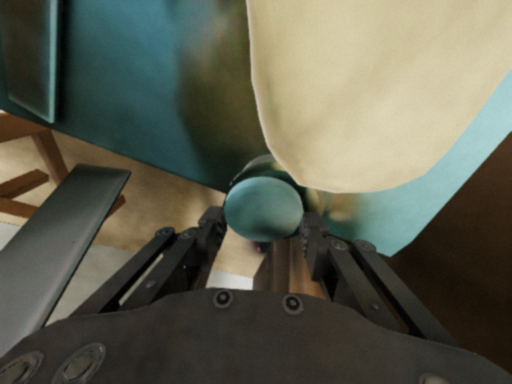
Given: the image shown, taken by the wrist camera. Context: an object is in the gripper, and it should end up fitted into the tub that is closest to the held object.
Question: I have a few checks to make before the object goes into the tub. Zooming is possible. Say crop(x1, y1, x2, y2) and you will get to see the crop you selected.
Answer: crop(150, 90, 360, 300)
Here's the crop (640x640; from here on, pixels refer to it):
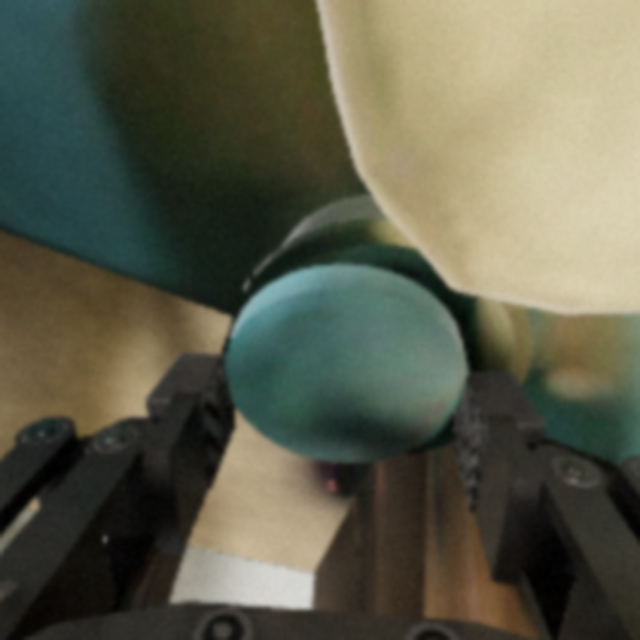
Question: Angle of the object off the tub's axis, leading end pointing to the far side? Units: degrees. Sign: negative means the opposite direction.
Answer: -1.8
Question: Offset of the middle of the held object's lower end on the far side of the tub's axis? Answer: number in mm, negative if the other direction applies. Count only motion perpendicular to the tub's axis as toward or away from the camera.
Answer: -17.0
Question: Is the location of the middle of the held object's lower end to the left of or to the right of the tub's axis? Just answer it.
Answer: Left
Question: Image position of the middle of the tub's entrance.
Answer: [375, 360]
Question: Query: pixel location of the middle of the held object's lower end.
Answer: [345, 353]
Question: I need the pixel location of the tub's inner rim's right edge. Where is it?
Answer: [511, 367]
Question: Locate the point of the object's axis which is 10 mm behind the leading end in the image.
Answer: [343, 391]
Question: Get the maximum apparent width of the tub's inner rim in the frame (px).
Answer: 268
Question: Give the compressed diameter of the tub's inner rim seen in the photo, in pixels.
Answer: 202
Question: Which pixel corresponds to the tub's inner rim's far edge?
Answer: [370, 446]
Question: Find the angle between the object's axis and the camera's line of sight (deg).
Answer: 42.9
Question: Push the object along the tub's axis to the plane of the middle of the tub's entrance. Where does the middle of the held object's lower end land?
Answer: [349, 302]
